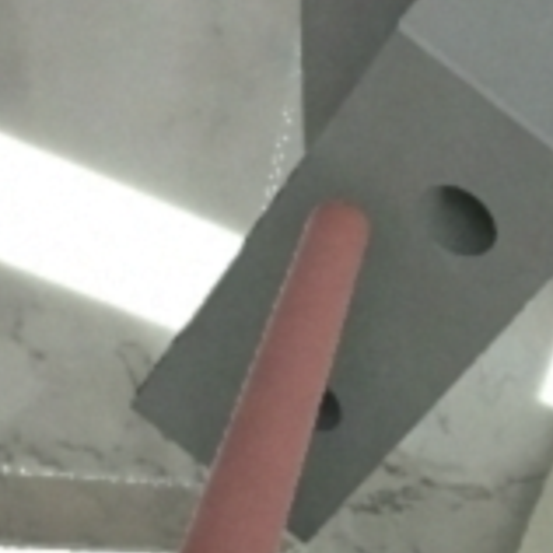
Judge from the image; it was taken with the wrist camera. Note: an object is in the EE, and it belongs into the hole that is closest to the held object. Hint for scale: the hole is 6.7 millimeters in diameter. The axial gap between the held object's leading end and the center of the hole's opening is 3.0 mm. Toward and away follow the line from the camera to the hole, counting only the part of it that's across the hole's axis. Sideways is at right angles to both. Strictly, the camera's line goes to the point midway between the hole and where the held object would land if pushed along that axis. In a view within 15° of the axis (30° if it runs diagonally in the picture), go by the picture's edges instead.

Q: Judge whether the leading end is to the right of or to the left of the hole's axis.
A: left
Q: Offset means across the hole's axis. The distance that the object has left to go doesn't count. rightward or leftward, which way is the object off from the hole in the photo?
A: leftward
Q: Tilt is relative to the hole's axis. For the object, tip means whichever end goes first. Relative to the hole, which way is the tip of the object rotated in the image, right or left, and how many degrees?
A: Left, 15 degrees
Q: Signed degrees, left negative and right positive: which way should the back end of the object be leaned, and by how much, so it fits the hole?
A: -15°
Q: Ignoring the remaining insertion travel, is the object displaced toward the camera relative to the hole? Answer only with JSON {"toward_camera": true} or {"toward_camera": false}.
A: {"toward_camera": false}
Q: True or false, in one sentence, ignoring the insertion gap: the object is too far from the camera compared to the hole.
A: True, it is too far from the camera.
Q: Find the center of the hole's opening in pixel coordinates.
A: (456, 220)
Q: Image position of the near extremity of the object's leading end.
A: (354, 199)
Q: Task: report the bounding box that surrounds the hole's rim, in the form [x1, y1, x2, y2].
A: [417, 184, 496, 256]
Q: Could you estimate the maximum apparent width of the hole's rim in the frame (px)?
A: 88 px
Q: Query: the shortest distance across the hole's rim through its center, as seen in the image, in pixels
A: 60 px
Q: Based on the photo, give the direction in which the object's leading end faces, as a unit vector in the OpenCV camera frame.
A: [0.18, -0.63, 0.76]
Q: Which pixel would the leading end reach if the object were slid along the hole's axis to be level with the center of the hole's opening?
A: (360, 193)
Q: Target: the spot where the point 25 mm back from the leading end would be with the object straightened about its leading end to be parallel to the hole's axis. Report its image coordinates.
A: (164, 437)
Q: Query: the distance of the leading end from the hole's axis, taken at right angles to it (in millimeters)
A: 8.3 mm
